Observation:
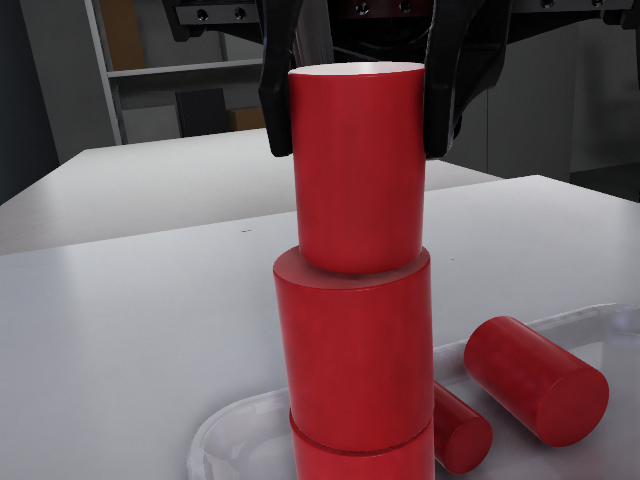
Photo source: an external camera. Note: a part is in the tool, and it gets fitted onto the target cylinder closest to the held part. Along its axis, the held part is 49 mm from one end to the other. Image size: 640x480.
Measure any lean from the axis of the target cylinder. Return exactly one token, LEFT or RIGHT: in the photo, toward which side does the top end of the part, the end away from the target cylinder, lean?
RIGHT

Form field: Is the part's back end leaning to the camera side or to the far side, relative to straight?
The back end leans 5° to the camera side.

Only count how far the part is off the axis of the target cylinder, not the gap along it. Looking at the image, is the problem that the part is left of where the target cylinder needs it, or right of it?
It's right of it.
